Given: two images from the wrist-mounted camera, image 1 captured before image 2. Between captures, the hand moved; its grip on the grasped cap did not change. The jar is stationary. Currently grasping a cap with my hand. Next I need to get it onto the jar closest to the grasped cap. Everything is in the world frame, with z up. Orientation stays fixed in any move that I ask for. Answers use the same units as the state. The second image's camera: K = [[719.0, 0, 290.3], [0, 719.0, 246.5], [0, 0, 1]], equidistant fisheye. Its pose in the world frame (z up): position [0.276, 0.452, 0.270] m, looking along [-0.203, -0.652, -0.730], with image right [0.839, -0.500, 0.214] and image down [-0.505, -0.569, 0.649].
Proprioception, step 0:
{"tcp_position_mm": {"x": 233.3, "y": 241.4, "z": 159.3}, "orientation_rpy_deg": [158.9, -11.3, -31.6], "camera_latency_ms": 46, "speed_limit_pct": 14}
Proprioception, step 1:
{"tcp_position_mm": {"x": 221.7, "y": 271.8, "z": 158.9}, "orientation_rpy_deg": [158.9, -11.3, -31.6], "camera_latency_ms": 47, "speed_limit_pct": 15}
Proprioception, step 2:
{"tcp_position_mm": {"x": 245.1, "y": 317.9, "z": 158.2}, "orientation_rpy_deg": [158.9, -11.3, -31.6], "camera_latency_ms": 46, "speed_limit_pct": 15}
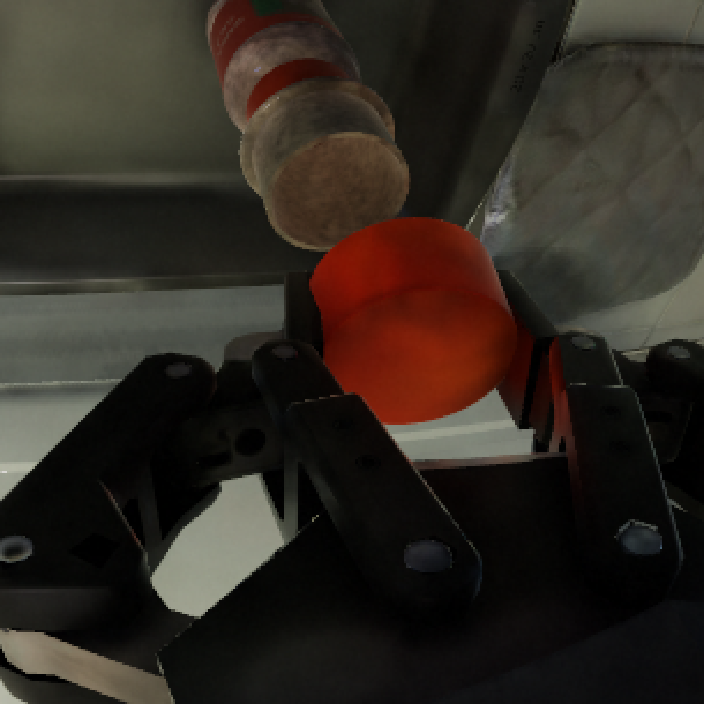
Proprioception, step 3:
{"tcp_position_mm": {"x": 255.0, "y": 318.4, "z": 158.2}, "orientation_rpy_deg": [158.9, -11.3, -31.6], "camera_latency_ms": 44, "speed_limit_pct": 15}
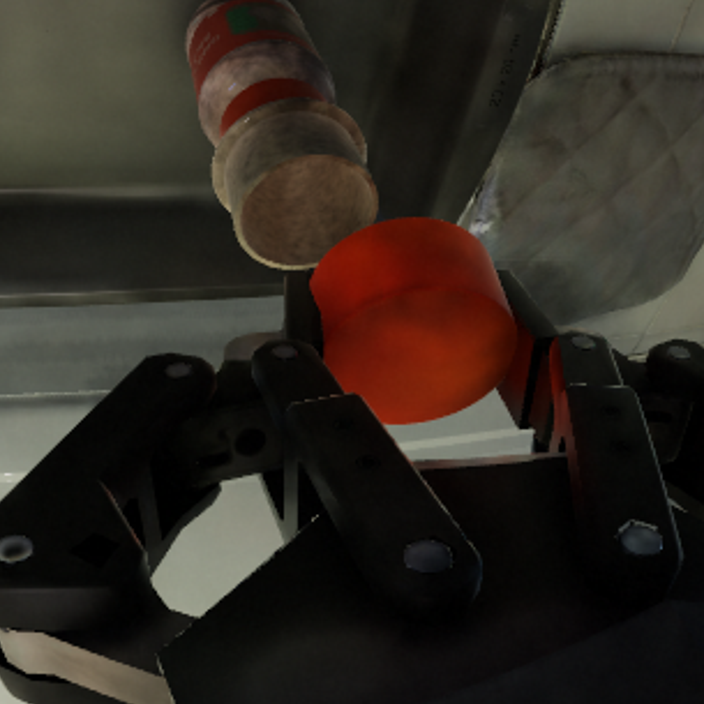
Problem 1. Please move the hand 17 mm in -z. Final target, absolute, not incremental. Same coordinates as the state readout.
{"x": 255.0, "y": 318.4, "z": 141.2}

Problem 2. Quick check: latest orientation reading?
[158.9, -11.3, -31.6]
